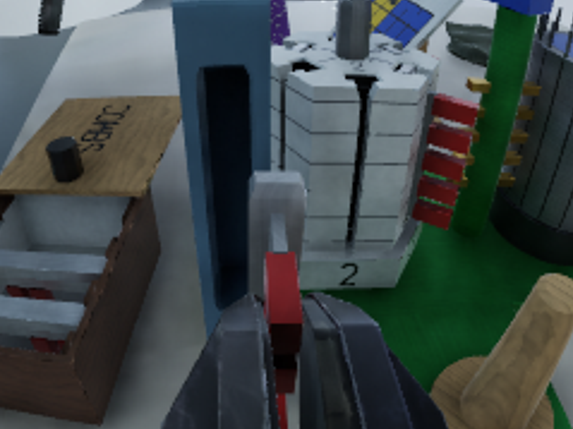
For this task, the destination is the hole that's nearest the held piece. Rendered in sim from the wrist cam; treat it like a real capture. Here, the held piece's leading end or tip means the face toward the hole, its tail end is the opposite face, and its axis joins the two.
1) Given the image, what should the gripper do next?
Move the held piece 11.2 mm left and 16.3 mm to the near side. Then guide it straight in.
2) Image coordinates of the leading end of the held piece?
x=271, y=298
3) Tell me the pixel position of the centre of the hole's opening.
x=229, y=208
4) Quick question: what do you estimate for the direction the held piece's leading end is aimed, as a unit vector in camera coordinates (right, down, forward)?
[0.00, -0.69, 0.72]
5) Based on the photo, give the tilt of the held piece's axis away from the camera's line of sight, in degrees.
47 degrees
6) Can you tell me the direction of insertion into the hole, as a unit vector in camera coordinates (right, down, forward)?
[0.02, -0.69, 0.73]
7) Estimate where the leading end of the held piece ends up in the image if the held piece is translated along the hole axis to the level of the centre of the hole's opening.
x=269, y=253
